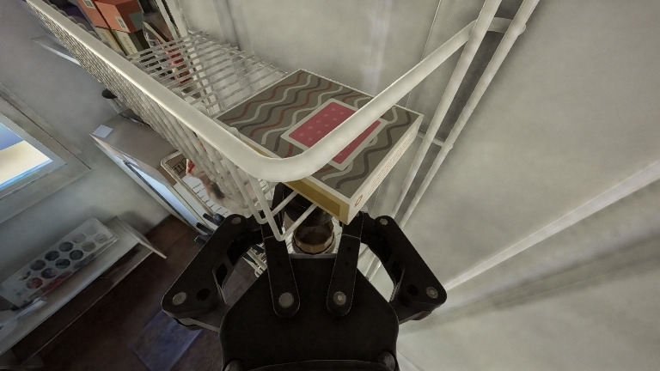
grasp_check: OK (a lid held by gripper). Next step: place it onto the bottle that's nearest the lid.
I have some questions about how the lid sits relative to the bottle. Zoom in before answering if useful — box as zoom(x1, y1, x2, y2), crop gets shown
zoom(240, 140, 360, 260)
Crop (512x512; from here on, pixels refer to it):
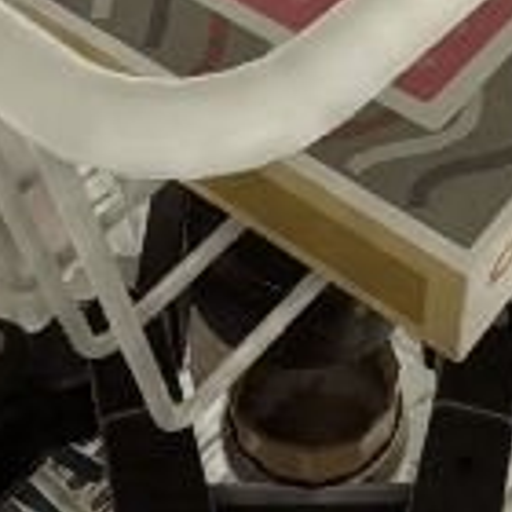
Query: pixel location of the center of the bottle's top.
[312, 370]
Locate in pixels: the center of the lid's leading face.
[302, 268]
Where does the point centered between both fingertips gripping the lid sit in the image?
[309, 183]
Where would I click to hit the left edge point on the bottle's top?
[223, 379]
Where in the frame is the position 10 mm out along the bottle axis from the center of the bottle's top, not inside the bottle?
[310, 348]
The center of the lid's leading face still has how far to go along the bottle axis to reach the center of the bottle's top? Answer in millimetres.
32.9 mm
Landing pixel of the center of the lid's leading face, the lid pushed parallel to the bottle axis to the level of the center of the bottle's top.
[309, 350]
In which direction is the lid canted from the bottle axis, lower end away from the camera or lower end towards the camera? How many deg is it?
Away, 1°
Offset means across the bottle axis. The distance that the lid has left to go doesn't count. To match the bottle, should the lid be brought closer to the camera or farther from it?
Closer
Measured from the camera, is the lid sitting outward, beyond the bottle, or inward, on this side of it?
Outward
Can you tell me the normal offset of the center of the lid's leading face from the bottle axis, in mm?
5.1 mm
